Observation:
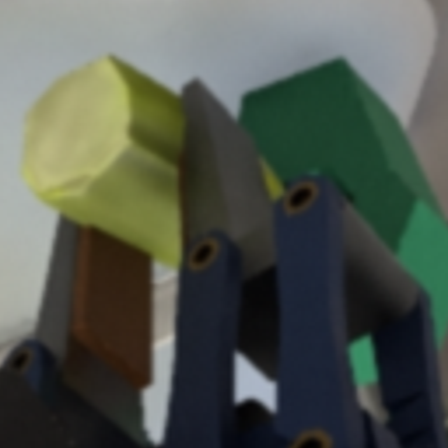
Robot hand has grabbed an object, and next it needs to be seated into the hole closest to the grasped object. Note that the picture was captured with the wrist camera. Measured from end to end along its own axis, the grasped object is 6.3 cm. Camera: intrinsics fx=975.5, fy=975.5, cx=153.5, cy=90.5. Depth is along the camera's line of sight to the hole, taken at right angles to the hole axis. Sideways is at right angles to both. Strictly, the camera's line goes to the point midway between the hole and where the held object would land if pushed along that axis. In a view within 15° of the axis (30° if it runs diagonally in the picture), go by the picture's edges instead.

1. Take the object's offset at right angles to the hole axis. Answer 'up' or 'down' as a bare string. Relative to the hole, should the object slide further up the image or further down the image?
up

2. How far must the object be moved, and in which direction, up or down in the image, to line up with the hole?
7.6 mm up

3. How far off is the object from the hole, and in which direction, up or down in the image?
7.6 mm down

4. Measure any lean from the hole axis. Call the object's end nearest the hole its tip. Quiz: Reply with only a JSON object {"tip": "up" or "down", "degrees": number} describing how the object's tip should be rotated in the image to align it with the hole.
{"tip": "down", "degrees": 3}

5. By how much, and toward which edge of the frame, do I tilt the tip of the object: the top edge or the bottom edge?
3° toward the bottom edge

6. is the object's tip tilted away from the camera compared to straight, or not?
yes
